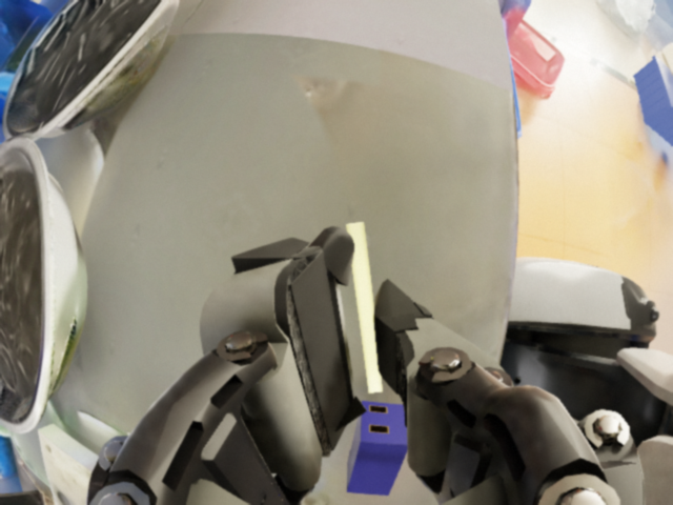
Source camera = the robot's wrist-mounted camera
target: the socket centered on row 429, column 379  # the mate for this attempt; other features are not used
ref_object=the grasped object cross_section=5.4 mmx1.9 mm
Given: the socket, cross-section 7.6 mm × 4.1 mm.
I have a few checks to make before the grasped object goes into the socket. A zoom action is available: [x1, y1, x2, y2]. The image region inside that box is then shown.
[290, 290, 460, 460]
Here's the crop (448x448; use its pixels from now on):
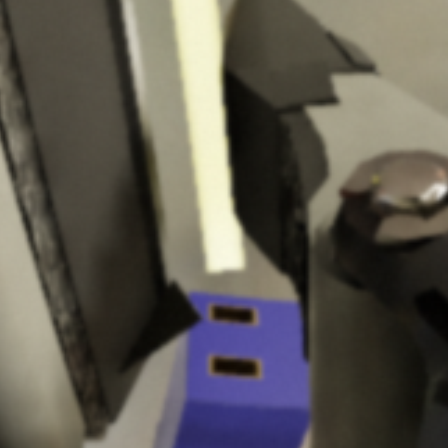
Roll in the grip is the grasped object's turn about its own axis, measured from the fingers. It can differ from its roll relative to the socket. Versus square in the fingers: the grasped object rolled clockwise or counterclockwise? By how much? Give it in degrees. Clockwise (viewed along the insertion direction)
Hard to tell from this view: probably between 18 degrees clockwise and 12 degrees counterclockwise. I'd look again from closer, or from another side.
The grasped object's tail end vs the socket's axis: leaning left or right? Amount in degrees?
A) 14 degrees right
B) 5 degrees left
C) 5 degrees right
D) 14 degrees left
D
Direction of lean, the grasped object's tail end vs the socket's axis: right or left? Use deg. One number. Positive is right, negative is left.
-14
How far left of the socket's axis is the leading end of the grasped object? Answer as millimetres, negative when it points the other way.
5
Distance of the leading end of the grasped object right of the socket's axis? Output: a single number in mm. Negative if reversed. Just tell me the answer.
-5
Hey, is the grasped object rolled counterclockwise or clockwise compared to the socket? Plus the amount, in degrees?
Can't tell exactly from this view: somewhere between 19 degrees clockwise and 12 degrees counterclockwise. A closer look or another angle would help.
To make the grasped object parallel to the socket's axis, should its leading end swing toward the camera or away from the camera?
Toward
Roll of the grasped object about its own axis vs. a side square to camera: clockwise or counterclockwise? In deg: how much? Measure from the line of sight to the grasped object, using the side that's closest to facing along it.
Hard to tell from this view: probably between 15 degrees clockwise and 16 degrees counterclockwise. I'd look again from closer, or from another side.
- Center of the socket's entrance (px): (235,366)
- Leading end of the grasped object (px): (225,265)
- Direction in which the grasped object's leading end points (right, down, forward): [0.15, 0.95, 0.28]
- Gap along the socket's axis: 21 mm
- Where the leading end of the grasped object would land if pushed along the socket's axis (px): (201,364)
